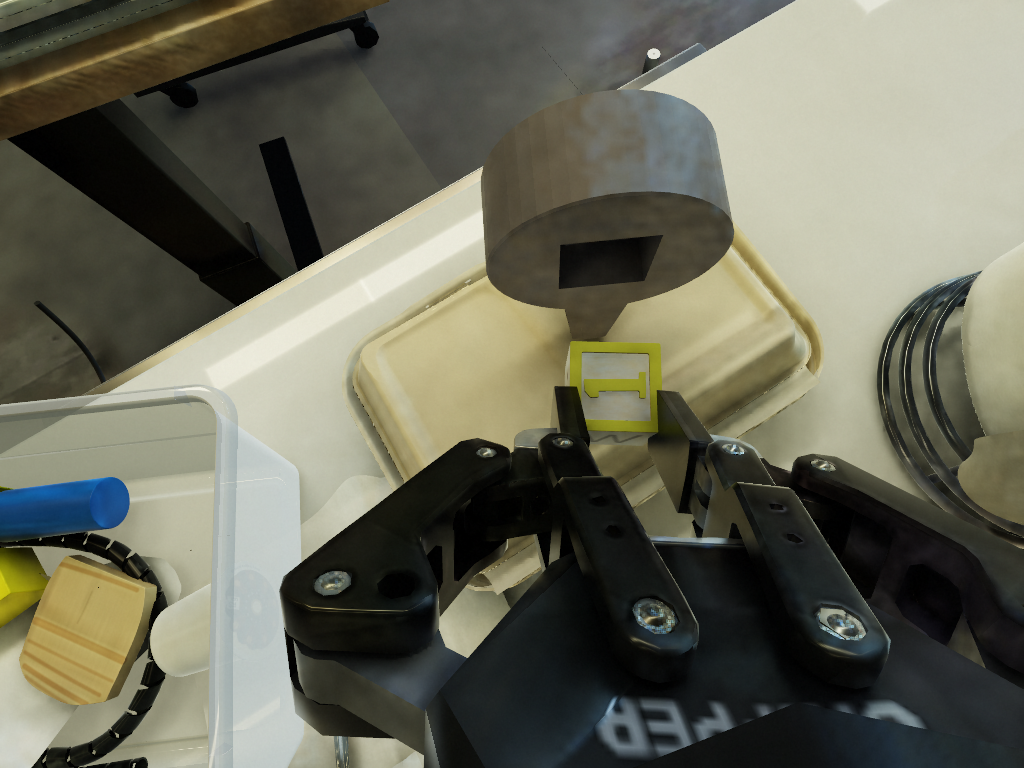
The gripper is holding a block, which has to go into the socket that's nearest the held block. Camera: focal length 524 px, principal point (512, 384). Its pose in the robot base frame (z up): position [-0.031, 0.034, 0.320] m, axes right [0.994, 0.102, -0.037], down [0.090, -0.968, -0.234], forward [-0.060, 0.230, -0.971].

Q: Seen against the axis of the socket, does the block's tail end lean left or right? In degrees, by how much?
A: left, 6°
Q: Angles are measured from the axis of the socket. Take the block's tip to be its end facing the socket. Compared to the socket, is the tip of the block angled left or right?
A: Right.
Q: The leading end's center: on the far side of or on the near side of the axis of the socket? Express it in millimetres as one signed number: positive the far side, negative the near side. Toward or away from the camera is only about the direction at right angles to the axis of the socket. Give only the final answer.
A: 13.1
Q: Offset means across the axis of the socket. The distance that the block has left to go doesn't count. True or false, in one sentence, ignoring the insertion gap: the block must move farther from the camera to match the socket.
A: False, it must not move farther from the camera.
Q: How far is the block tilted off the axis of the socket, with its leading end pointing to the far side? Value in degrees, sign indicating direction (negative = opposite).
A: 2
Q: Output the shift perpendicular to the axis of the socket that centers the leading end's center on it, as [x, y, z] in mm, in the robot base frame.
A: [0.4, 0.1, 13.4]
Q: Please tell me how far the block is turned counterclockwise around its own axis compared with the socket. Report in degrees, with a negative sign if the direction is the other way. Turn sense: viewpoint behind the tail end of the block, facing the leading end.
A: -2
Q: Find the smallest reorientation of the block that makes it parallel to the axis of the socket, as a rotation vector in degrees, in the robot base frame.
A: [1, 0, 6]
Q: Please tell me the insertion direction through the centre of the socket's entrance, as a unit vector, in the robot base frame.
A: [-0.17, 0.99, 0.00]
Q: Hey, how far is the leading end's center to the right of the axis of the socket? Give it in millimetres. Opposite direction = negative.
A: -2.8
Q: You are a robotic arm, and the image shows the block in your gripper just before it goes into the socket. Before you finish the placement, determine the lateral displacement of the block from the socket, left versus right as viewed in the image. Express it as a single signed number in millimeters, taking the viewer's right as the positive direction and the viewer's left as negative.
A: -2.8 mm
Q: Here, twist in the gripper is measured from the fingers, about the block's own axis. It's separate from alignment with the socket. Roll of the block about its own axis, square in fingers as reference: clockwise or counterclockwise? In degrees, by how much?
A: counterclockwise, 3°
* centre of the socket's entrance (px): (605, 264)
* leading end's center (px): (608, 356)
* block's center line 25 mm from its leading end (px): (609, 426)
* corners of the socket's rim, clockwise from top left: (560, 244), (663, 234), (644, 281), (558, 289)
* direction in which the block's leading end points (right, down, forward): [0.04, -0.97, 0.25]
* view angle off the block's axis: 73°
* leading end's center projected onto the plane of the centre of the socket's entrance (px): (599, 281)
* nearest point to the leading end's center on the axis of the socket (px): (615, 344)
